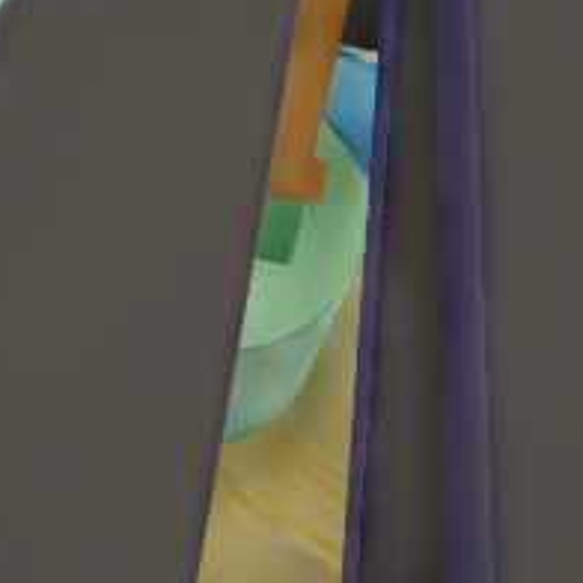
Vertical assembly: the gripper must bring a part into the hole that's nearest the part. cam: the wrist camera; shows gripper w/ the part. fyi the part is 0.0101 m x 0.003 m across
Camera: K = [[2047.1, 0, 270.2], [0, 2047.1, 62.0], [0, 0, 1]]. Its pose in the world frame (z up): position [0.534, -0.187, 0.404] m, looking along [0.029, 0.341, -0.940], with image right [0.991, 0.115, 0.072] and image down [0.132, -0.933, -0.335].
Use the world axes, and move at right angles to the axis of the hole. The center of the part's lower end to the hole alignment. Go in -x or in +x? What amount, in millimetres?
-x, 3.9 mm

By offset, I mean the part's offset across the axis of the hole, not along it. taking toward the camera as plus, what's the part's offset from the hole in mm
-2.1 mm

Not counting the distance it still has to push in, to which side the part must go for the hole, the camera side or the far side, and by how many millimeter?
To the camera side, 2.1 mm.

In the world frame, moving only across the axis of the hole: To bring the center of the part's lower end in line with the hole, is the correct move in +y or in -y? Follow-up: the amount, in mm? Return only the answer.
-y, 1.8 mm

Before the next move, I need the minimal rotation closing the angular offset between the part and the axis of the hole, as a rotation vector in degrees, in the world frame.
[0, 1, 0]

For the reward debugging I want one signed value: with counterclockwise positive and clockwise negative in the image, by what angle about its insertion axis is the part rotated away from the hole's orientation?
8.8°

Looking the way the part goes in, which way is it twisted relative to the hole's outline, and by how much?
Counterclockwise, 8.8°

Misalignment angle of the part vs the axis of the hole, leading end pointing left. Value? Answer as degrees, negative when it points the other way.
-1.5

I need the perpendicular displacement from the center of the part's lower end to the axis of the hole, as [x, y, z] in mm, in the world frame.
[-3.9, -1.8, 0.0]

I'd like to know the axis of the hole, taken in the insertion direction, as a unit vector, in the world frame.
[0.00, 0.00, -1.00]
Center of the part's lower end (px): (273, 183)
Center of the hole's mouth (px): (227, 213)
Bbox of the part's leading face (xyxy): [220, 165, 325, 202]
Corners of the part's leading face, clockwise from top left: (223, 165), (325, 172), (324, 202), (220, 195)
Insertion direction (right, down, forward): [-0.07, 0.33, 0.94]
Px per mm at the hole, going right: 10.1
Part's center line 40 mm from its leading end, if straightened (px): (311, 40)
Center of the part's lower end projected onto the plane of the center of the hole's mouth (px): (268, 201)
